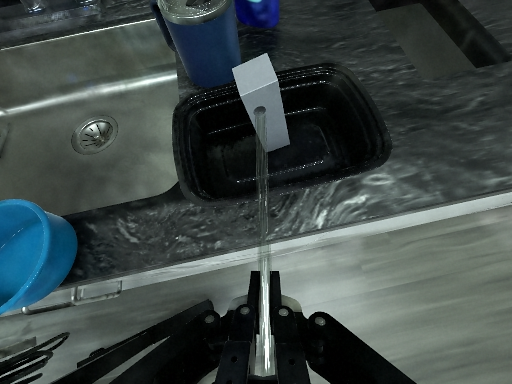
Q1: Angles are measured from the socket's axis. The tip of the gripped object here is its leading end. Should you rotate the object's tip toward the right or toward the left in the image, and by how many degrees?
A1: Toward the left, 14°
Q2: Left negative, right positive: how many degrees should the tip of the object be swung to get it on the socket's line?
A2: -14°
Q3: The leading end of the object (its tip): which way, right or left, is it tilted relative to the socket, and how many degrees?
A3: Right, 14°
